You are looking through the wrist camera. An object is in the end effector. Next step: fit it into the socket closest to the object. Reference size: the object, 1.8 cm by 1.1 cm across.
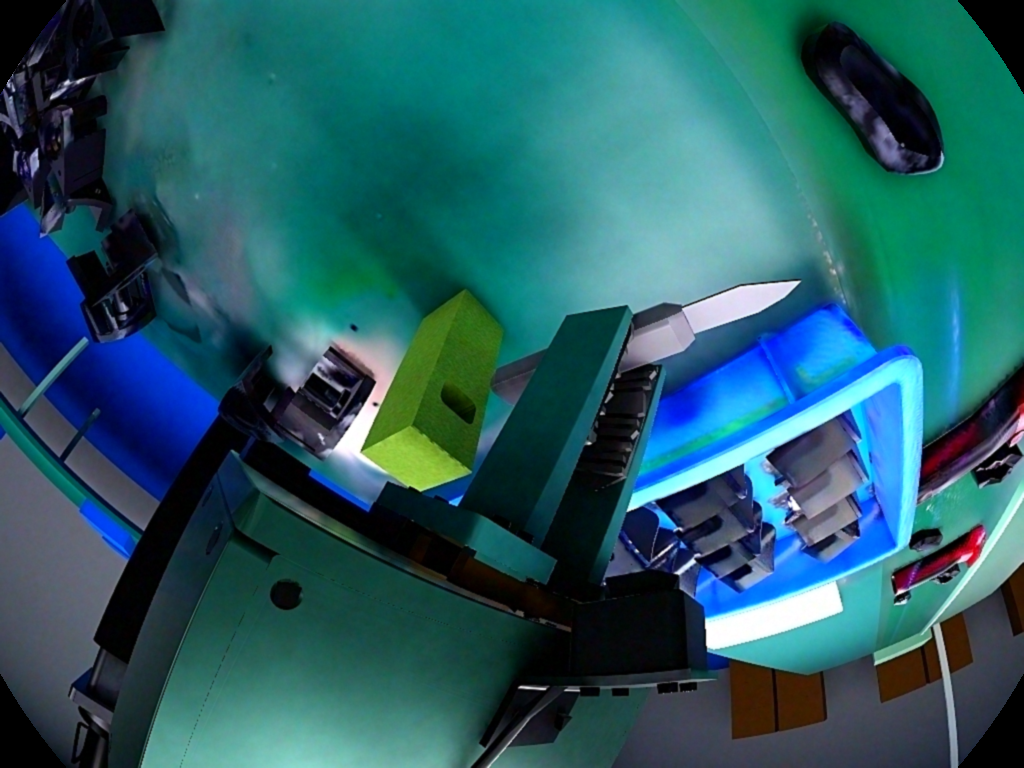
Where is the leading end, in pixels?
x=501, y=390
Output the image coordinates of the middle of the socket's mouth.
x=458, y=402
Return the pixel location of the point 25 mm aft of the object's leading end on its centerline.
x=555, y=370
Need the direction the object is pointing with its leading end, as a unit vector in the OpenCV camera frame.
[-0.79, 0.29, 0.53]
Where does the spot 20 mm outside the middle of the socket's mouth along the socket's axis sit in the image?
x=494, y=383
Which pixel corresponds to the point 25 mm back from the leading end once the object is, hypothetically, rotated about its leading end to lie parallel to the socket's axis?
x=553, y=363
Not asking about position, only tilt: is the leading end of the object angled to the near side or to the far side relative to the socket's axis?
far side
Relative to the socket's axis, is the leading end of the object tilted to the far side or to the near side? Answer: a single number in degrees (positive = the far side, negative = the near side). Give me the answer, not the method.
3
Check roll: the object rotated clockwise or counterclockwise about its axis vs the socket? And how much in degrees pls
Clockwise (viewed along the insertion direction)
10° counterclockwise
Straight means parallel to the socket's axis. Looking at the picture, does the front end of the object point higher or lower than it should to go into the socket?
higher
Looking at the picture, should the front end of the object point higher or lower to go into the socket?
lower
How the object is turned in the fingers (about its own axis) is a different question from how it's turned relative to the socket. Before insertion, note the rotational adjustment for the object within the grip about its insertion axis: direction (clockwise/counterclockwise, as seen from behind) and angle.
Clockwise, 7°
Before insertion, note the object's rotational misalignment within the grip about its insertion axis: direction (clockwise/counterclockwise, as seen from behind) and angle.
Counterclockwise, 7°
